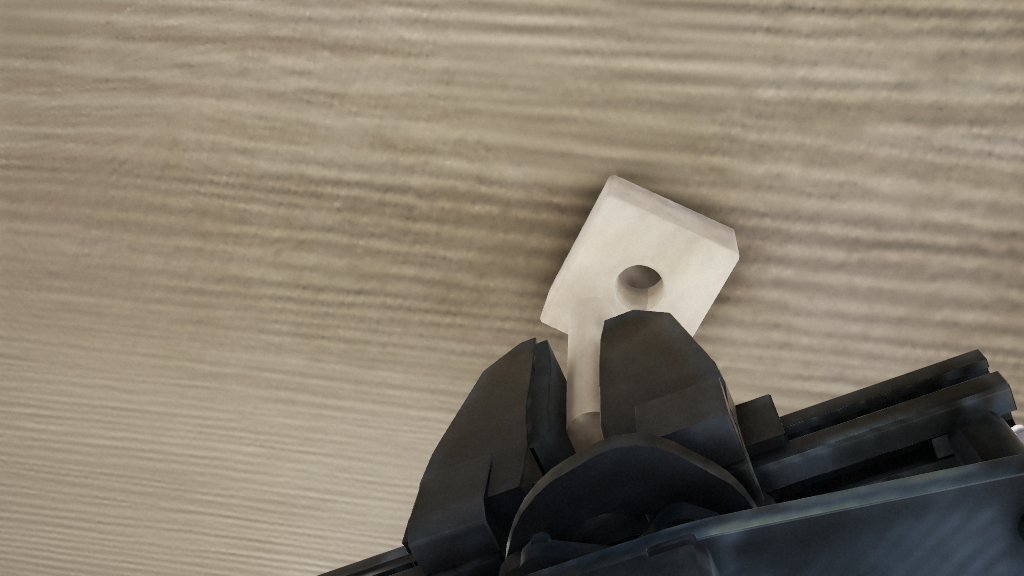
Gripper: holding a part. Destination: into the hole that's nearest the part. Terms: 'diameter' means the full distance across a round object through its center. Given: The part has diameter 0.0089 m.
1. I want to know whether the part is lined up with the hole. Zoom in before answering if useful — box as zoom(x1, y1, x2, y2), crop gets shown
zoom(470, 220, 680, 430)
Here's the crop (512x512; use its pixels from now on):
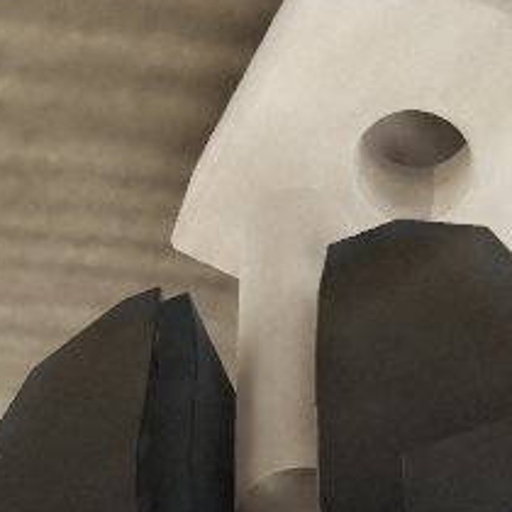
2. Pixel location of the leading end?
(298, 236)
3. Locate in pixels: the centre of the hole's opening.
(412, 169)
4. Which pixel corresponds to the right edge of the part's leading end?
(355, 243)
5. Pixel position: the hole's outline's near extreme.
(421, 112)
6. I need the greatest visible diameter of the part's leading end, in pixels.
115 px
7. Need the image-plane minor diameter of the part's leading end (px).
105 px
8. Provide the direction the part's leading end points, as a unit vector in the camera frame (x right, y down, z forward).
[0.07, -0.36, 0.93]
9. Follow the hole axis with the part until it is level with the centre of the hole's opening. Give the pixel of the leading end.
(306, 197)
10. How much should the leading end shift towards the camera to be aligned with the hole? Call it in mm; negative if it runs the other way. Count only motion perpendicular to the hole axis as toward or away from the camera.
3.7
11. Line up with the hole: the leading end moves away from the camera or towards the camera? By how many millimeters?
towards, 3.7 mm
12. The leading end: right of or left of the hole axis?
left
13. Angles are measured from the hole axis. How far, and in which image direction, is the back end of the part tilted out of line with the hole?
4.9° to the right
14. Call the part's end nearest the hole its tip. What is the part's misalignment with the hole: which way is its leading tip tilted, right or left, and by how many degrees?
Left, 4.9 degrees
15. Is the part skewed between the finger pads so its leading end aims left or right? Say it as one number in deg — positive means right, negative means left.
0.1
